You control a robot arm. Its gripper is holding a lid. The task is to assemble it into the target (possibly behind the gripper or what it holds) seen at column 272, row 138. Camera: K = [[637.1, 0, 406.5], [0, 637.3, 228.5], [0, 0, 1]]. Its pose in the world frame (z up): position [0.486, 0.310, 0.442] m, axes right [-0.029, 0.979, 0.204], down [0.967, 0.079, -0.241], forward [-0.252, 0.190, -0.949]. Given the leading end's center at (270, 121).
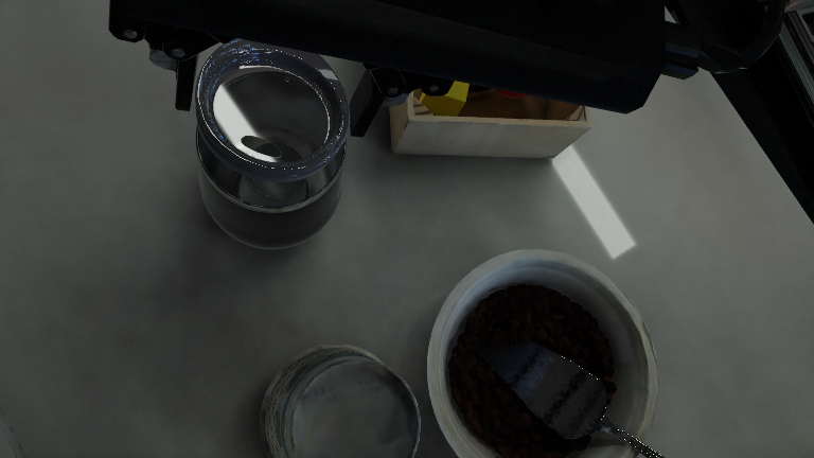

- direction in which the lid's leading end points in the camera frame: [-0.36, 0.42, 0.83]
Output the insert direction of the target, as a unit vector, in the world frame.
[0.00, 0.00, -1.00]
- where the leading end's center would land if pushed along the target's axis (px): (270, 130)
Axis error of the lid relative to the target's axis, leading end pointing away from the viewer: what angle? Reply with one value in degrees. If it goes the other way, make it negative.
-11
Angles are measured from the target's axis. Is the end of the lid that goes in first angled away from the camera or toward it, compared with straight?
toward
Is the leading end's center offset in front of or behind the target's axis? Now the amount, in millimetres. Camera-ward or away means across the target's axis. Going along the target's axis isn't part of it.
4.5 mm behind
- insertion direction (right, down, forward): [-0.20, 0.24, 0.95]
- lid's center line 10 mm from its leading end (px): (274, 110)
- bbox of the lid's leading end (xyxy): [196, 64, 339, 183]
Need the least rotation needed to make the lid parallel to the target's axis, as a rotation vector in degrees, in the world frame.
[9, 12, 0]
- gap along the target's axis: 12.2 mm
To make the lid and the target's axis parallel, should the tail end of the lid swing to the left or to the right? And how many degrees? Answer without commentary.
10 deg left
